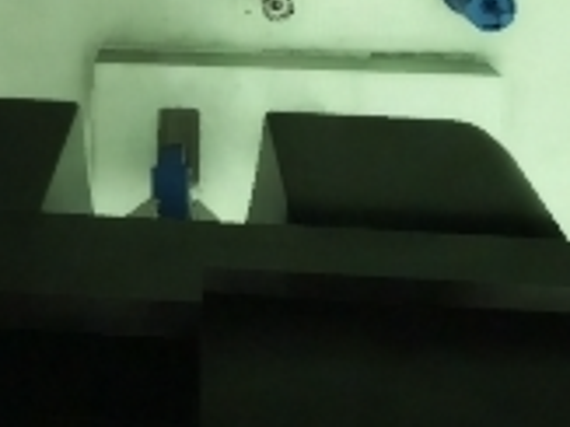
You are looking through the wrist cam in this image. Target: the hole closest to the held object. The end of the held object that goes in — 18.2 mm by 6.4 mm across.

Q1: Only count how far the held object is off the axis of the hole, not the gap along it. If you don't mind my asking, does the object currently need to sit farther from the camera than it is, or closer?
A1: closer
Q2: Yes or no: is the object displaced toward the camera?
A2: No
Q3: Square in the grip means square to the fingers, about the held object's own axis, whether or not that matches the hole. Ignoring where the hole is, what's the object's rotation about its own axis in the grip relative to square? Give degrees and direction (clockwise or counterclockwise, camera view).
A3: 9° counterclockwise
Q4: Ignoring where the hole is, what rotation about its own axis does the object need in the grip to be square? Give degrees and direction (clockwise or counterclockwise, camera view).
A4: 9° clockwise
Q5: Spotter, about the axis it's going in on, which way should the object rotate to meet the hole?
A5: Clockwise
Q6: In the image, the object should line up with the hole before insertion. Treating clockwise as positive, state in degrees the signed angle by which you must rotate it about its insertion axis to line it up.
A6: +8°
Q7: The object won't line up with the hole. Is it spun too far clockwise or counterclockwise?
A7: It's spun 8° too far counterclockwise.
